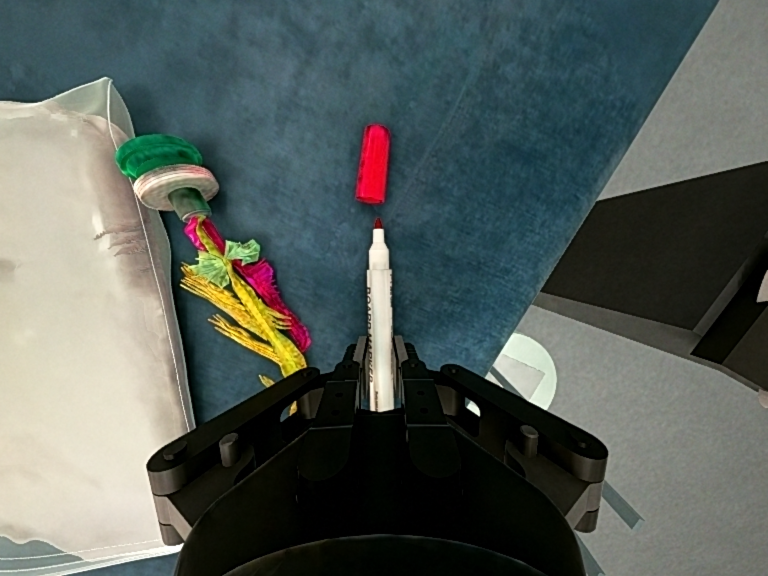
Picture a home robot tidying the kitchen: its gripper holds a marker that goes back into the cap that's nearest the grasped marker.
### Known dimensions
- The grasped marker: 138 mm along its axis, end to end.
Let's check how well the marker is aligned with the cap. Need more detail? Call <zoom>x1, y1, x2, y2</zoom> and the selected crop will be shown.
<zoom>330, 160, 430, 260</zoom>
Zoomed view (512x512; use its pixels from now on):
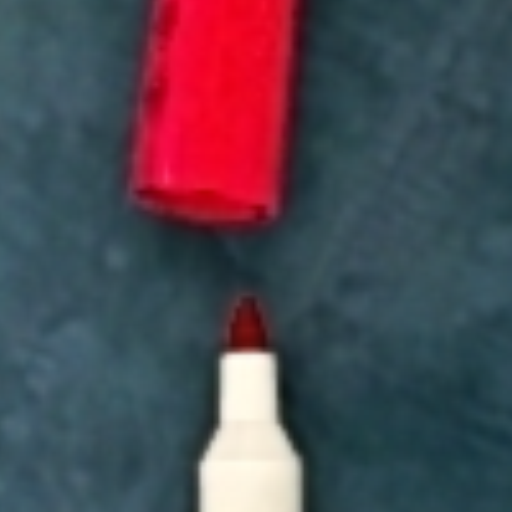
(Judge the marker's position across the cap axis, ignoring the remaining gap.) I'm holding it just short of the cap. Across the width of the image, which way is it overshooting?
To the right.
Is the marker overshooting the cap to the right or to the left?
right
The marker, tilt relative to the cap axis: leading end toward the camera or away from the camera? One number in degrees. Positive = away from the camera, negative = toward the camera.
4.1
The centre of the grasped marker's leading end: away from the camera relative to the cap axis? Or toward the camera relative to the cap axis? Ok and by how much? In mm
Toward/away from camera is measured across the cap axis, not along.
Unclear from this view: probably between 6.0 mm toward and 6.0 mm away. I'd look again from closer, or from another side.
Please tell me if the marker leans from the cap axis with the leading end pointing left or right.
left
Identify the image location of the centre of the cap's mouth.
(204, 206)
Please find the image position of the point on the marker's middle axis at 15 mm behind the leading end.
(249, 422)
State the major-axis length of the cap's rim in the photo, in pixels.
109
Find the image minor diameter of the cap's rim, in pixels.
23
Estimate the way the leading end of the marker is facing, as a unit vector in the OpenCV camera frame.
[-0.02, -1.00, -0.09]
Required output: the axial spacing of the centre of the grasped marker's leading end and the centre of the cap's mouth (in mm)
9.3
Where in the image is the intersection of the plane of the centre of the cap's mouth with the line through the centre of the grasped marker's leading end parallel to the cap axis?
(256, 218)
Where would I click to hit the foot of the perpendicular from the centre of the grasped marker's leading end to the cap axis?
(195, 287)
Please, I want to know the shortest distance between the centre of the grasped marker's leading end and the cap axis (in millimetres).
6.6
